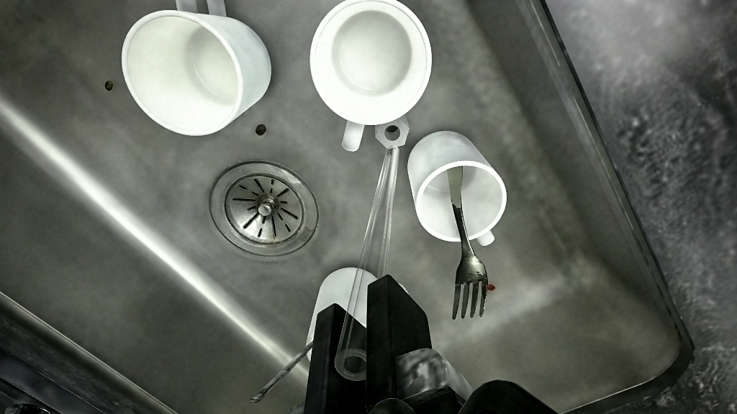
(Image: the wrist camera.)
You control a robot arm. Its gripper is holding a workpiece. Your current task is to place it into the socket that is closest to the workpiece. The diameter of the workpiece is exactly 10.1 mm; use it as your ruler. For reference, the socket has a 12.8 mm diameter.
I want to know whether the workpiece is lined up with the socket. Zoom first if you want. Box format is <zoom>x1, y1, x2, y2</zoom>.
<zoom>340, 70, 440, 170</zoom>
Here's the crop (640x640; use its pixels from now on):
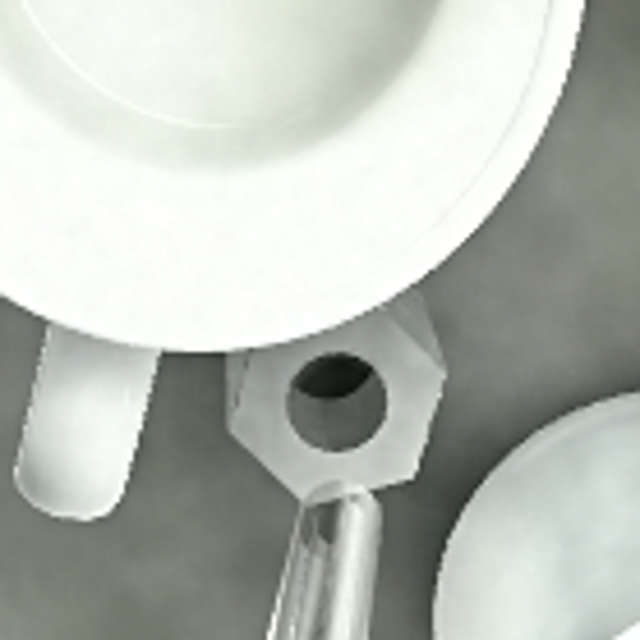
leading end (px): (339, 522)
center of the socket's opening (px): (336, 403)
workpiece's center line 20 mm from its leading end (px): (331, 566)
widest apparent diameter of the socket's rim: 102 px
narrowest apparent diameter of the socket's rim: 97 px
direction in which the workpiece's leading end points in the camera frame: [0.11, -0.39, 0.92]
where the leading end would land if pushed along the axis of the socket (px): (331, 462)
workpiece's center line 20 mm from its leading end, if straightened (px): (347, 577)
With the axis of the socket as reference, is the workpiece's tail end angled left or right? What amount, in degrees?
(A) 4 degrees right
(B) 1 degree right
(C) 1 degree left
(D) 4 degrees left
D
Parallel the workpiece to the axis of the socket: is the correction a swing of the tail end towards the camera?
no
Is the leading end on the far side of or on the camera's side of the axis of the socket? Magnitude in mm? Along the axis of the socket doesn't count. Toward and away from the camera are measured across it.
7.6 mm to the far side
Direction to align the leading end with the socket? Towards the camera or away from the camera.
towards
